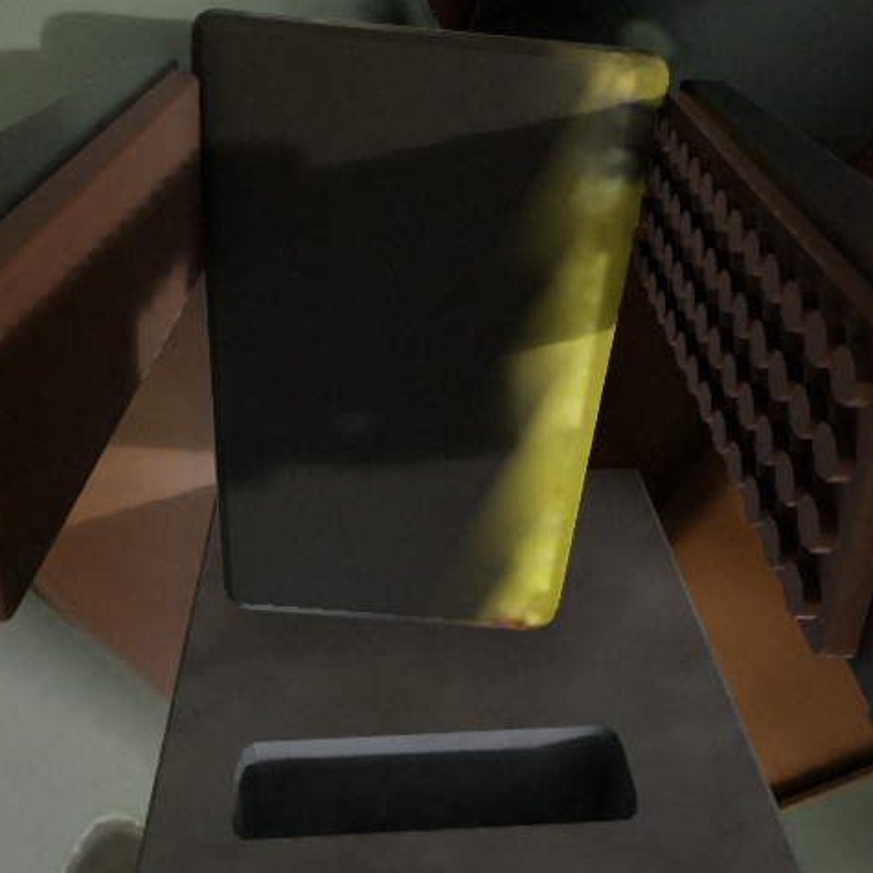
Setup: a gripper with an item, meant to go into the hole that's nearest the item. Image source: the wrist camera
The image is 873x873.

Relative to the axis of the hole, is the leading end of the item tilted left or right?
left

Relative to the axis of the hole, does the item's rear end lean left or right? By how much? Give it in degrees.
right, 4 degrees

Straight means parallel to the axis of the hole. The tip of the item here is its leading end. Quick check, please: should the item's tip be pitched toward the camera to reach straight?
No

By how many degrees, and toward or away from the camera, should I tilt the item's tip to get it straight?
10 degrees, away from the camera.

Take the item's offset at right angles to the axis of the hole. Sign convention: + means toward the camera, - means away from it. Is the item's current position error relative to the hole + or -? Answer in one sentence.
The error is -.

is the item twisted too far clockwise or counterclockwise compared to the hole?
clockwise

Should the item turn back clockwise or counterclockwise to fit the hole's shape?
counterclockwise

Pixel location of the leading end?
[389, 609]

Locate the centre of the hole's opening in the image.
[434, 779]

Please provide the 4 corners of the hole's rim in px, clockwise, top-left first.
[239, 743], [617, 724], [643, 819], [226, 842]

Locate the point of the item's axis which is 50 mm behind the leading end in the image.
[421, 187]

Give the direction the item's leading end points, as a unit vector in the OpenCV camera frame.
[-0.08, 0.97, 0.23]

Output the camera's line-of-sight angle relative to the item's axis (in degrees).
54 degrees

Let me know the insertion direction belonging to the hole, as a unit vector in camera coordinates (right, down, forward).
[-0.01, 0.92, 0.39]

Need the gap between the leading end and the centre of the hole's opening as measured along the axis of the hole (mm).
17.8 mm

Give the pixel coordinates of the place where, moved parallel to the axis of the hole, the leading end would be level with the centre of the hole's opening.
[390, 718]

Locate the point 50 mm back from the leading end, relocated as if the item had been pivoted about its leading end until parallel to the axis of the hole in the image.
[386, 211]

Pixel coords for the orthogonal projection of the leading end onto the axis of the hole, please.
[436, 667]
